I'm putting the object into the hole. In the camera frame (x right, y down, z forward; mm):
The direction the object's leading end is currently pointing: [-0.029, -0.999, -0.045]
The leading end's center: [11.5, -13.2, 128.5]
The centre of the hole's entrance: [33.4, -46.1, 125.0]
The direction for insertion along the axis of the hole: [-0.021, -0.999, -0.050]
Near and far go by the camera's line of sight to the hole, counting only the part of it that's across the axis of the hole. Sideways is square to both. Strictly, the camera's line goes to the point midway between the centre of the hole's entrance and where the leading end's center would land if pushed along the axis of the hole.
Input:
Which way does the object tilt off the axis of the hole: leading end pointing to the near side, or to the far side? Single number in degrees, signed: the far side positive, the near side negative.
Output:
0
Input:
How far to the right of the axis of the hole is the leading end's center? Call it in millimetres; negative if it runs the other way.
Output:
-22
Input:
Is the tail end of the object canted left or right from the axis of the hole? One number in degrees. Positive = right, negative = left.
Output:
1
